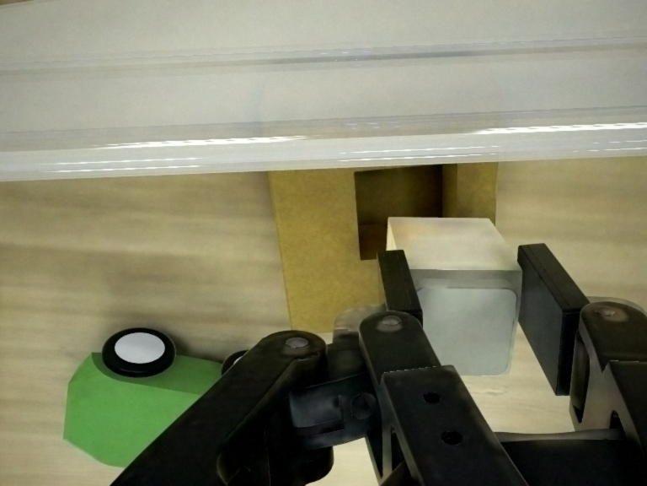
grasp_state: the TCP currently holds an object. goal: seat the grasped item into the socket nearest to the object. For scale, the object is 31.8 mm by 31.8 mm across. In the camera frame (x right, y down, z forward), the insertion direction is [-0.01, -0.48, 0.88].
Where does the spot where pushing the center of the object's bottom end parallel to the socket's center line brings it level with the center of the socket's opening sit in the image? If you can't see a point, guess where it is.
[428, 245]
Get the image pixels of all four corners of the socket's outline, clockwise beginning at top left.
[353, 171], [457, 162], [456, 252], [360, 260]
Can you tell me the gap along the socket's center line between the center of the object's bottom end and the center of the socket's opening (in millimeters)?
11.6 mm
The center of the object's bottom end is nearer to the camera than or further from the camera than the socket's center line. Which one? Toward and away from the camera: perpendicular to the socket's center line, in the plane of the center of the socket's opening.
further
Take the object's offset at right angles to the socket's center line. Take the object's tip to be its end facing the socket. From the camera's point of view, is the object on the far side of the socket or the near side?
The far side
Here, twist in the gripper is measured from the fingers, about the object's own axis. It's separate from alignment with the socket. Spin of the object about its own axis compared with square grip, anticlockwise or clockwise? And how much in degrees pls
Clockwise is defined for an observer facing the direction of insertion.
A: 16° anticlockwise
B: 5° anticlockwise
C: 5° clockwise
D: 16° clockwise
C
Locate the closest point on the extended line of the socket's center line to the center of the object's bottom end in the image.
[411, 229]
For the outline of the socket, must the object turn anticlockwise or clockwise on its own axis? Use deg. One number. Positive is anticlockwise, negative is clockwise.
6
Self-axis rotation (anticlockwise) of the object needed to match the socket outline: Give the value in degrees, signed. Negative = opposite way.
6
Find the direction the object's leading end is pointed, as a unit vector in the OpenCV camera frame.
[0.01, -0.39, 0.92]
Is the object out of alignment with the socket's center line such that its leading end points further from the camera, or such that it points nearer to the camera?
further
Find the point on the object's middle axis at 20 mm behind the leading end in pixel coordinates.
[445, 292]
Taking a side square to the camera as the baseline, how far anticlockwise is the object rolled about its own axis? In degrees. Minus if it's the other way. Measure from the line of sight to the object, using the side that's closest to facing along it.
-23
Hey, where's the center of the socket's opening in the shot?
[406, 213]
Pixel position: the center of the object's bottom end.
[434, 263]
